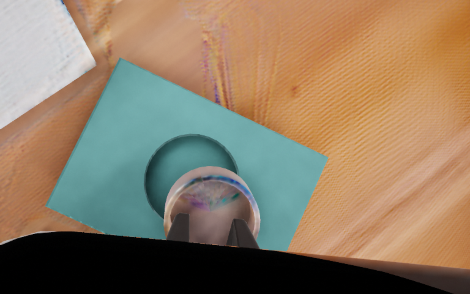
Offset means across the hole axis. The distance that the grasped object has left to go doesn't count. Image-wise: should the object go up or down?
Up
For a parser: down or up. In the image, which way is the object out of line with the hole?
down
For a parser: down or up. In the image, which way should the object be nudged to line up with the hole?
up
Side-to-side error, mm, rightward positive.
5 mm
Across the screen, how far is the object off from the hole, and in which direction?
5 mm to the right
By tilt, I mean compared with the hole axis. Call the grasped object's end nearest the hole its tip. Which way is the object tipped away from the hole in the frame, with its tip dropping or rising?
rising
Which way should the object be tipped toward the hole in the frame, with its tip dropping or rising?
dropping
